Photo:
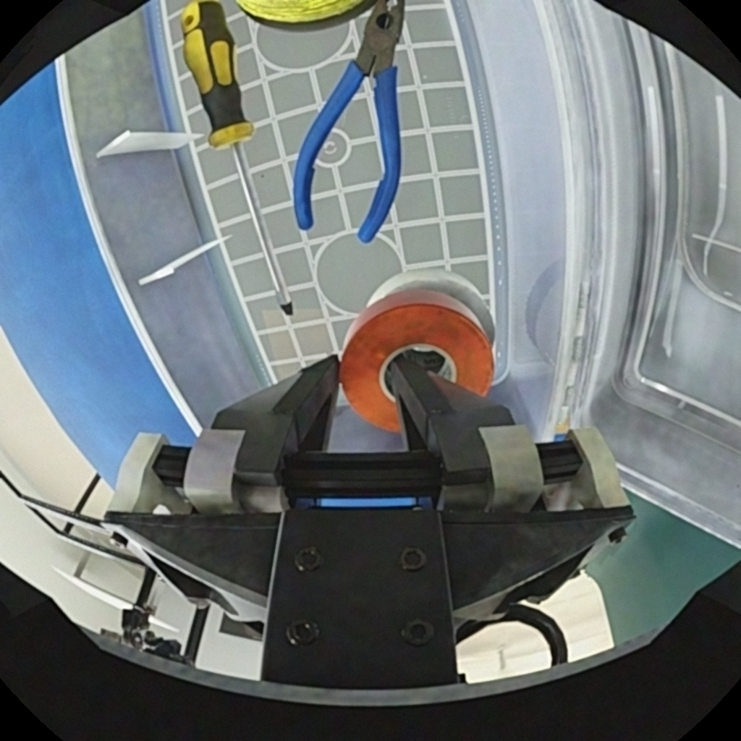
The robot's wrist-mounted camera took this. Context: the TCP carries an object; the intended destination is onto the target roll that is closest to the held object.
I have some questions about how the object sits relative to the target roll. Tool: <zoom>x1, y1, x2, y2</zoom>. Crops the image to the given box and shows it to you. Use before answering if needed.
<zoom>230, 130, 560, 460</zoom>
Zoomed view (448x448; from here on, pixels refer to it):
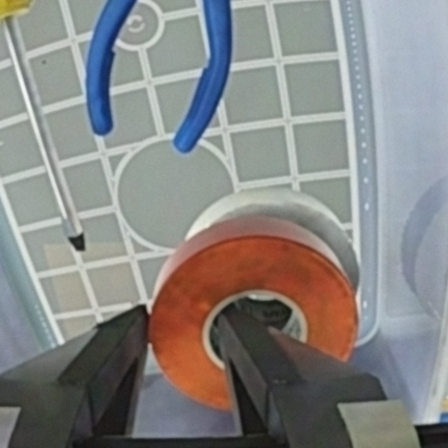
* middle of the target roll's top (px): (270, 288)
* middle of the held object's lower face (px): (251, 307)
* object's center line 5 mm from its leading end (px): (252, 314)
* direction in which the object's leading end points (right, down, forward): [0.04, -0.56, 0.83]
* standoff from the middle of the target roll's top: 11 mm
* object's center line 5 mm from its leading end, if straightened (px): (252, 315)
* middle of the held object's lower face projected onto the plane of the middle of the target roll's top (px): (249, 292)
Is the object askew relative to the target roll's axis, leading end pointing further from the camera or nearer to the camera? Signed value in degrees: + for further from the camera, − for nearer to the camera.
1
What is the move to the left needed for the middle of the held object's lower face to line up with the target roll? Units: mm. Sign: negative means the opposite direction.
-9
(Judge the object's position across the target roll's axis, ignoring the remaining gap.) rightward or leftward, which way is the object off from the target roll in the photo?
leftward
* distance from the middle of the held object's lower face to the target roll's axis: 9 mm
